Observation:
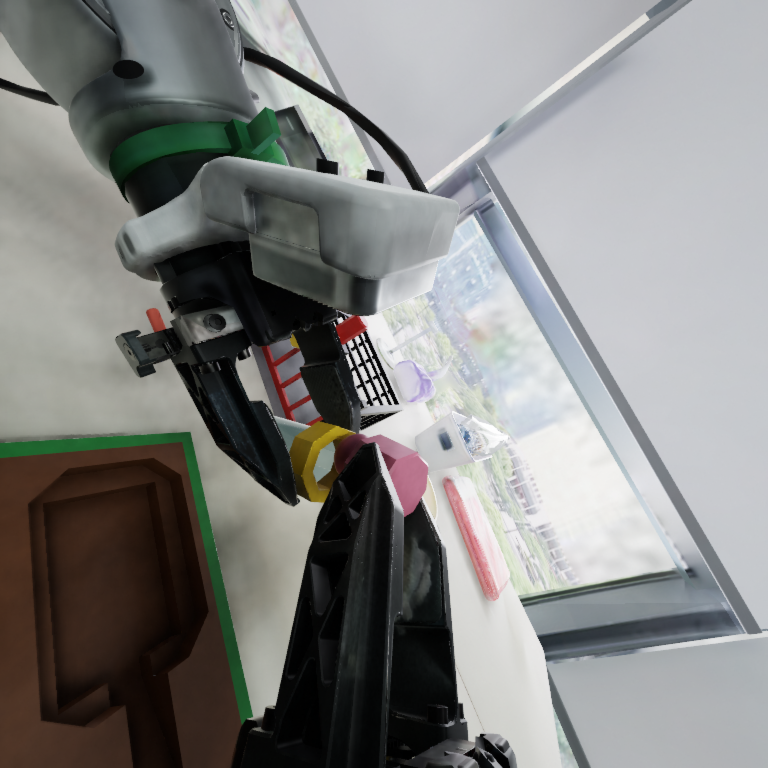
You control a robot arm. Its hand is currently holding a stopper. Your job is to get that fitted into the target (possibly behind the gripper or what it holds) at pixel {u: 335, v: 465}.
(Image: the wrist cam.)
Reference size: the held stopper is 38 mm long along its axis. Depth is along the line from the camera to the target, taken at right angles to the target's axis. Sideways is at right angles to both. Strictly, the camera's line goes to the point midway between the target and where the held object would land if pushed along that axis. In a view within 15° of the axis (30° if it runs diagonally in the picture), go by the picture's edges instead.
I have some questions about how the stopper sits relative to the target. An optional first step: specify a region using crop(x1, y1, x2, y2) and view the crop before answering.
crop(310, 350, 480, 520)
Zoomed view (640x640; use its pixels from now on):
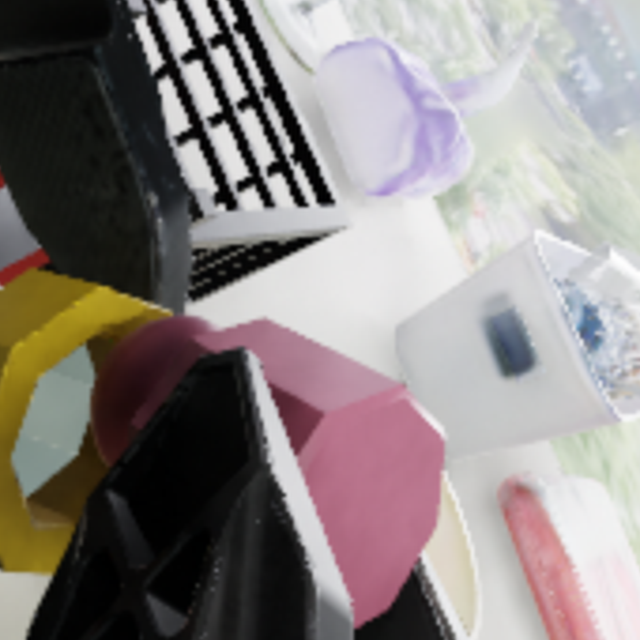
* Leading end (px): (150, 387)
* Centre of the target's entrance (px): (95, 433)
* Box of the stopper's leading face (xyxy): [84, 313, 211, 460]
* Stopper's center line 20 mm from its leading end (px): (251, 450)
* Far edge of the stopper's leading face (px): (200, 407)
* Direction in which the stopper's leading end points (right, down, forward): [-0.66, -0.19, 0.72]
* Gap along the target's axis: 3.1 mm
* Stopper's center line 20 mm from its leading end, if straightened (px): (271, 427)
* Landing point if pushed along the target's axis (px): (133, 381)
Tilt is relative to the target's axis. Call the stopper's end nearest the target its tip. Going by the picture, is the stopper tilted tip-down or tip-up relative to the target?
tip-up
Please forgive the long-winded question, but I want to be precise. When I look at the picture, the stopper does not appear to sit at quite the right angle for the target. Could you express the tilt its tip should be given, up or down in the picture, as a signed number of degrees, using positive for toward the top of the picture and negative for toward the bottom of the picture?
-9°
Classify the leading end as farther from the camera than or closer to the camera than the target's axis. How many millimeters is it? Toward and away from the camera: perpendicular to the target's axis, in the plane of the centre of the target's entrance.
3.3 mm farther
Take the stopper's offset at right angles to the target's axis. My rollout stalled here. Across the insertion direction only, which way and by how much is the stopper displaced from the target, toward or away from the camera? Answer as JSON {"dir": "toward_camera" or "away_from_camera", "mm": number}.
{"dir": "away_from_camera", "mm": 3.3}
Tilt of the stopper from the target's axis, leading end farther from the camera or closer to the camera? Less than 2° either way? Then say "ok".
Farther
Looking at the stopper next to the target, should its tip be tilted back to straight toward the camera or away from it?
Its tip should be tilted back toward the camera.
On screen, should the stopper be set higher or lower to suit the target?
lower
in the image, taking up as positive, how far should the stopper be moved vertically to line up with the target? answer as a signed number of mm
-7.6 mm
